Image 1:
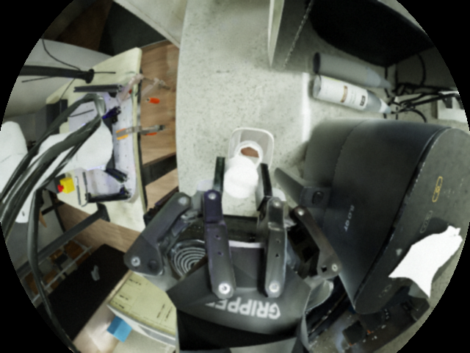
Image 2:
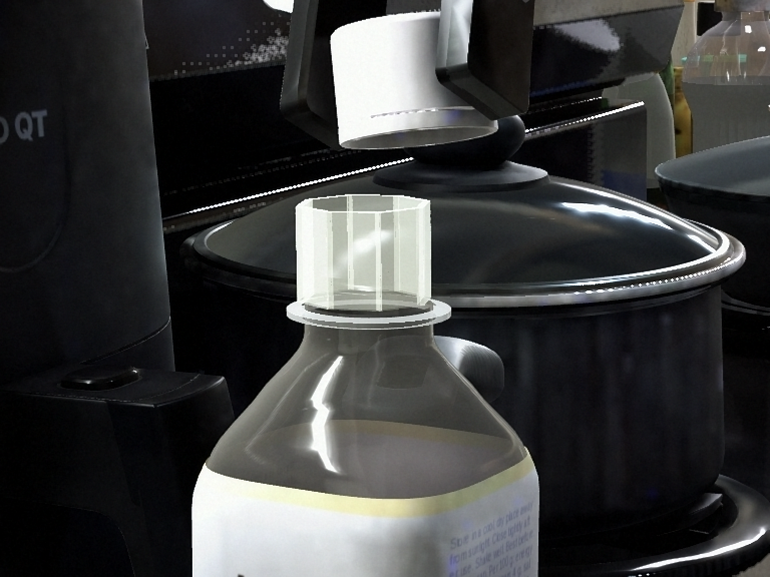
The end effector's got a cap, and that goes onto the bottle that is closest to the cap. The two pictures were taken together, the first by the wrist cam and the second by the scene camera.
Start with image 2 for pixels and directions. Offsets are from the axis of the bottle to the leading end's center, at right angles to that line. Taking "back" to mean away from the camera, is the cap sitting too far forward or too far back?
too far back
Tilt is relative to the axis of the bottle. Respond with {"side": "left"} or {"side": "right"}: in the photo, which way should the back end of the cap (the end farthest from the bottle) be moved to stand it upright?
{"side": "right"}
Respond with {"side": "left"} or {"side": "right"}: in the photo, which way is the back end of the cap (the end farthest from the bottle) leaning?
{"side": "left"}
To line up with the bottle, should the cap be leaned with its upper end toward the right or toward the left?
Its upper end should be leaned toward the right.
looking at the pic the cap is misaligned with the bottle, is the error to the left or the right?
to the right
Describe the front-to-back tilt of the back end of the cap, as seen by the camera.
Leaning away from the camera
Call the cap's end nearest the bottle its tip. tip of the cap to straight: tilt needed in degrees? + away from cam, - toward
+11.2°
